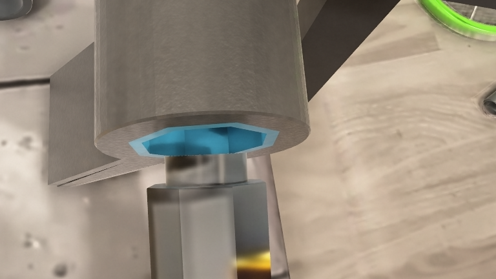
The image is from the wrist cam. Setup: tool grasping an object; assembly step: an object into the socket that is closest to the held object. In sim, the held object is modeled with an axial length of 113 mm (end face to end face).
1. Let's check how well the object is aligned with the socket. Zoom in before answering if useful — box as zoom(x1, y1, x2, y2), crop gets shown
zoom(60, 39, 300, 279)
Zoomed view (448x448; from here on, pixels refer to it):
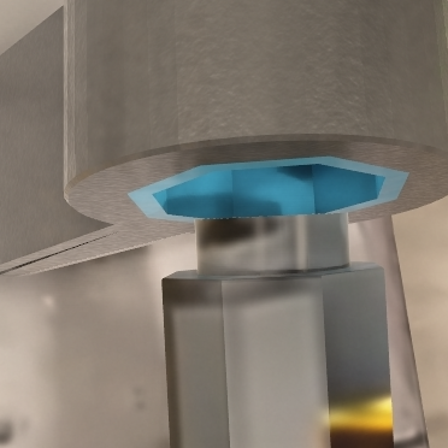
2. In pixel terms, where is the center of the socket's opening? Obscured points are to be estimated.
[270, 196]
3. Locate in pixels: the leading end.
[271, 214]
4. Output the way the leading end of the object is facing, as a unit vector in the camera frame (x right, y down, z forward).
[-0.05, -1.00, 0.01]
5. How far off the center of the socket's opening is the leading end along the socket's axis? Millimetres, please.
2.6 mm
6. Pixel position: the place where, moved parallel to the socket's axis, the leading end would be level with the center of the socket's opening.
[270, 196]
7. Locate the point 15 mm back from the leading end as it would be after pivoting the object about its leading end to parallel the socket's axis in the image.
[277, 321]
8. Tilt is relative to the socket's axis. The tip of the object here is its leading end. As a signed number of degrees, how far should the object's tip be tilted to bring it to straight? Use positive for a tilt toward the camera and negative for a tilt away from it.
-13°
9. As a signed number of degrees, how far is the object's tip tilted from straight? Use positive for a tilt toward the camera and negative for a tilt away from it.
+13°
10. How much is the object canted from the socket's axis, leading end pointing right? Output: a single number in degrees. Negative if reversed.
0
